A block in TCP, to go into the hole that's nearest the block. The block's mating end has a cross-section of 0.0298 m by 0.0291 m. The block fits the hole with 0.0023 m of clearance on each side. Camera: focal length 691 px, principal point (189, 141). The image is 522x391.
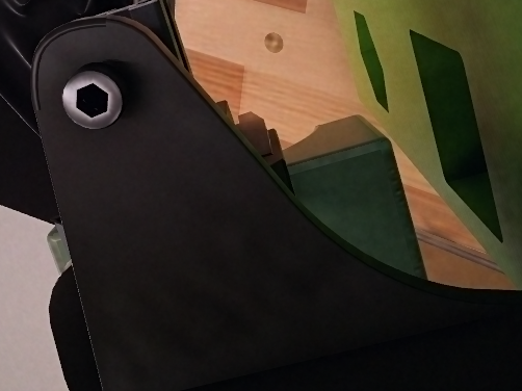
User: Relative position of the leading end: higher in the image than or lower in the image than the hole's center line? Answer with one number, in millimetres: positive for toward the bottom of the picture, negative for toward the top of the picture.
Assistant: 10
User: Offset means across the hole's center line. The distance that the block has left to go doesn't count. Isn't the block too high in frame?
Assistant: No
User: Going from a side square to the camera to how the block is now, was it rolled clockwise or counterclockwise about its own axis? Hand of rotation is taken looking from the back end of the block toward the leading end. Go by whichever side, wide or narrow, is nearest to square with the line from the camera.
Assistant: clockwise
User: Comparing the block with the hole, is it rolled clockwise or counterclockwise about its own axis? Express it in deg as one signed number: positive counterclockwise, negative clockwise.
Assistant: 5
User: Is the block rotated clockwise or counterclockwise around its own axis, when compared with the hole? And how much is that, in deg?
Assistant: 5° counterclockwise
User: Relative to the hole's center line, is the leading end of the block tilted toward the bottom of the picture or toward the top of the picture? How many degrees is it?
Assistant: 0°
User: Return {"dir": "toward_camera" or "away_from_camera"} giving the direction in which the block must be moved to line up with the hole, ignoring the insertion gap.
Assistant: {"dir": "away_from_camera"}
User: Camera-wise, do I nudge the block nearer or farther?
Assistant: farther
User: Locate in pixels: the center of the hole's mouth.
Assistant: (451, 127)
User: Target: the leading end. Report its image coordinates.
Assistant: (396, 197)
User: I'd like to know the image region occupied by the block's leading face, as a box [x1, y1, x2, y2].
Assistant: [363, 111, 436, 302]
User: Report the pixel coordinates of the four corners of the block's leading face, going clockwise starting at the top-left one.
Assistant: (363, 111), (391, 136), (436, 302), (400, 245)
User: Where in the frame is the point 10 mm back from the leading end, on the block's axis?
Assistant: (343, 212)
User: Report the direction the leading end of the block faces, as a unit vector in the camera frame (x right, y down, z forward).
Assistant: [0.95, -0.28, -0.14]
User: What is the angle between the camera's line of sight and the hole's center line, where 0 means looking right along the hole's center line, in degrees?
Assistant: 78
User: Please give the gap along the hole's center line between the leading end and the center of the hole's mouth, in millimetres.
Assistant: 14
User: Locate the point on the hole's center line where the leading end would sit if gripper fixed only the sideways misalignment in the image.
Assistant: (379, 147)
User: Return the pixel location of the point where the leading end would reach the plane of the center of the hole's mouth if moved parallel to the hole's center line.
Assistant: (470, 177)
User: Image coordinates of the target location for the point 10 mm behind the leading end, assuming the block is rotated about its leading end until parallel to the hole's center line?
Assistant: (343, 212)
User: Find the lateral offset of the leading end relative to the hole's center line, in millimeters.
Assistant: 10
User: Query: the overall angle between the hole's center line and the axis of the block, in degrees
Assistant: 0
